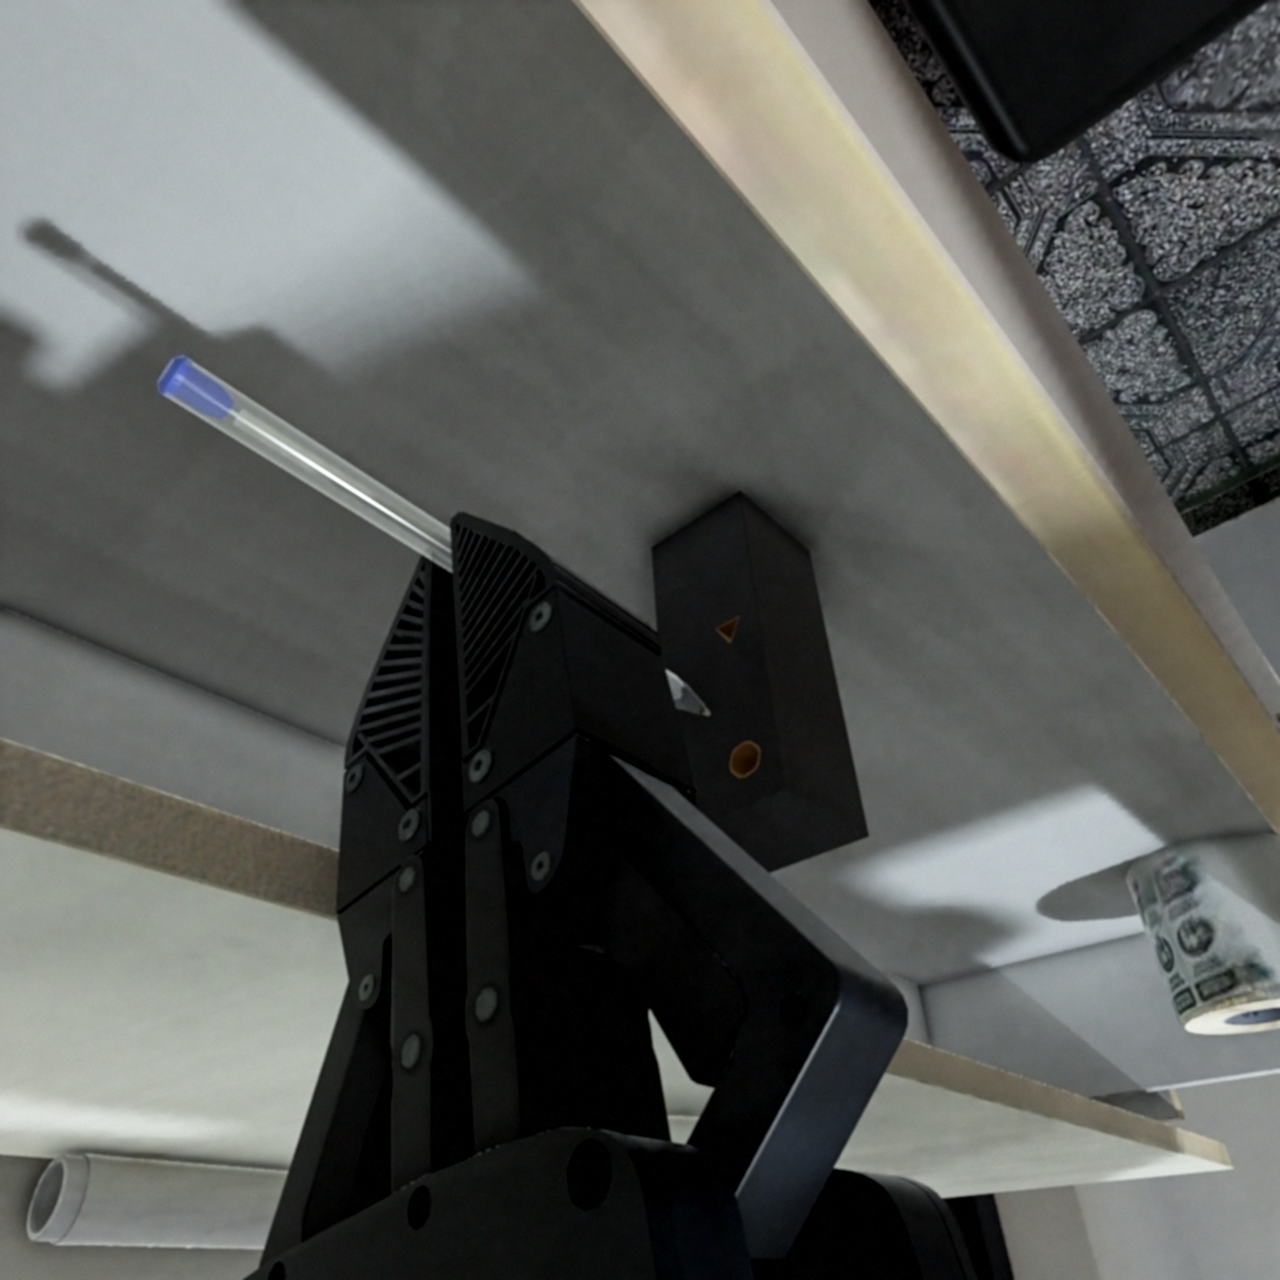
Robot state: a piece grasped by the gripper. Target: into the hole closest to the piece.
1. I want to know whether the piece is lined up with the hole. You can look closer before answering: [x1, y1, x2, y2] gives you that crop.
[670, 650, 820, 800]
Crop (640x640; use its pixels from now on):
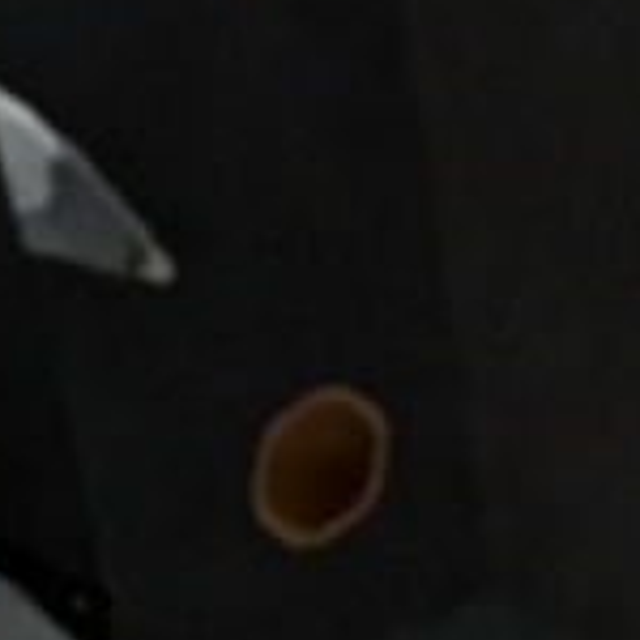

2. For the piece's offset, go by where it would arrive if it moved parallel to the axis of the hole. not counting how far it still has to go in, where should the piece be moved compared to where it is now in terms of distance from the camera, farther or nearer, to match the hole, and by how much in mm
nearer, 6 mm

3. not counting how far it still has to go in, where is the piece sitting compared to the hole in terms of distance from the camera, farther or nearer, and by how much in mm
farther, 6 mm

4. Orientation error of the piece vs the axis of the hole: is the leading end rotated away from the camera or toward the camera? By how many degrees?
2° toward

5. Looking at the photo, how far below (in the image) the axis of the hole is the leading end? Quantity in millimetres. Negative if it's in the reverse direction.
-5

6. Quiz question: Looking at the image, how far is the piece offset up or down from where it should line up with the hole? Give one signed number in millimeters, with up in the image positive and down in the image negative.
+5 mm

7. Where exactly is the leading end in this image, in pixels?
(166, 273)

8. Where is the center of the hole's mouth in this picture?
(319, 466)

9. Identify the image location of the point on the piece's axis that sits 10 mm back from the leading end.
(59, 205)

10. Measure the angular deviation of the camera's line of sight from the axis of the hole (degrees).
43

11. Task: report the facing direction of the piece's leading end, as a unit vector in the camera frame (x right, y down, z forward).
[0.68, 0.45, 0.59]

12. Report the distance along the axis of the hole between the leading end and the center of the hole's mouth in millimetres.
14 mm

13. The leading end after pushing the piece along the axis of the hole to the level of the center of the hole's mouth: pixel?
(306, 358)

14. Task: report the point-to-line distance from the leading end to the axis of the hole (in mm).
8
